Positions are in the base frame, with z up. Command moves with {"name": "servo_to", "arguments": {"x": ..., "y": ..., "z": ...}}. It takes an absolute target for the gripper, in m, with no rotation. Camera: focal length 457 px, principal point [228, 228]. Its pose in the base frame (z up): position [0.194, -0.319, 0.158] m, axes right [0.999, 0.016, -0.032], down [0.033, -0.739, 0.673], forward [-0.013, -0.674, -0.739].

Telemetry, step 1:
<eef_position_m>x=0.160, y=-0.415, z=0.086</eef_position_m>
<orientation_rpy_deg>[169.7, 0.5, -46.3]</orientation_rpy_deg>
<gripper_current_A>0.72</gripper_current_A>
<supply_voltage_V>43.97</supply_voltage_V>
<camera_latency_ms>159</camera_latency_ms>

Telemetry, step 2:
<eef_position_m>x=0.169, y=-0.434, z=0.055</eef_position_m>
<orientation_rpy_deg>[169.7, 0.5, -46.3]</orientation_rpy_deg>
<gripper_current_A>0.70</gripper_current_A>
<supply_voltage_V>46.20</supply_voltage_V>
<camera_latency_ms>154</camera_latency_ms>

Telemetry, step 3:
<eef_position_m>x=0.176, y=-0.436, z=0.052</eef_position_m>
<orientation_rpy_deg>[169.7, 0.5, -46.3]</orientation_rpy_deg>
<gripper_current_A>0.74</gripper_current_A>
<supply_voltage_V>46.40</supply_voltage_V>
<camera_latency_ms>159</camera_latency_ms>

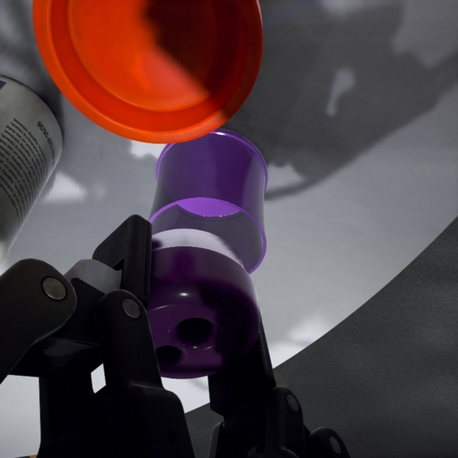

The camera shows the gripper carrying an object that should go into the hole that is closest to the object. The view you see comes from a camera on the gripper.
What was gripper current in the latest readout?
0.74 A
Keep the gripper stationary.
{"name": "servo_to", "arguments": {"x": 0.176, "y": -0.436, "z": 0.052}}
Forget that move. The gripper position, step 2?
x=0.169, y=-0.434, z=0.055
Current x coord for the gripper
0.176
